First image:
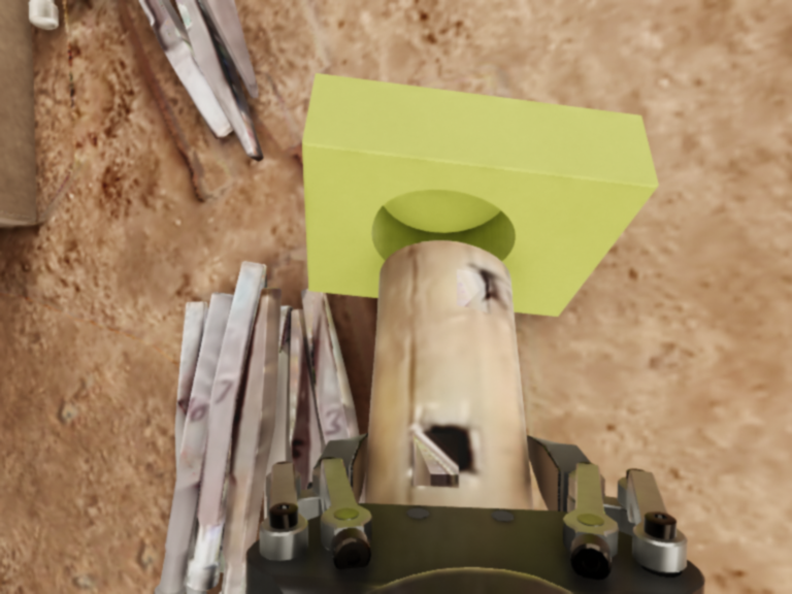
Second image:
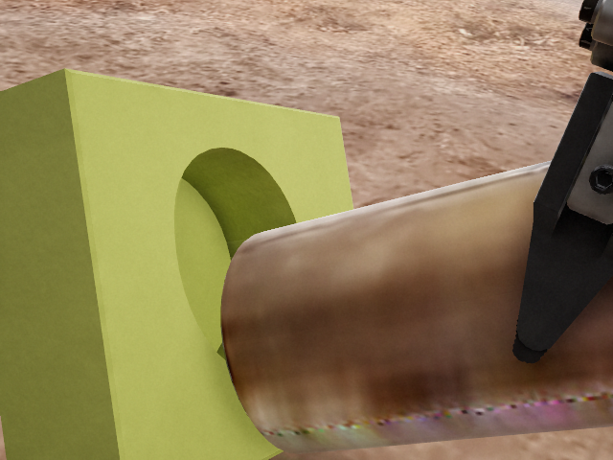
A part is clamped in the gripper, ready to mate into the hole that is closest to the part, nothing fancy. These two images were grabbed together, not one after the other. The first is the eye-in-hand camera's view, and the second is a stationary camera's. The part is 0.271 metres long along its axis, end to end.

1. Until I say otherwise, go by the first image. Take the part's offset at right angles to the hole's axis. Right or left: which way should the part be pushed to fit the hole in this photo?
It should be pushed to the left.
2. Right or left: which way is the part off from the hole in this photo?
It's off to the right.
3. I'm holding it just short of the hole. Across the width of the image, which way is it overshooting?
To the right.
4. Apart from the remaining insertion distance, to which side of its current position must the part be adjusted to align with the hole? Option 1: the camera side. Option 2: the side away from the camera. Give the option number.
1
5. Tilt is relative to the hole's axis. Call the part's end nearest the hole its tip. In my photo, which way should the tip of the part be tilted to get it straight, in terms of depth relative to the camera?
Toward the camera
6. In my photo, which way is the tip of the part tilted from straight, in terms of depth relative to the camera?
Away from the camera
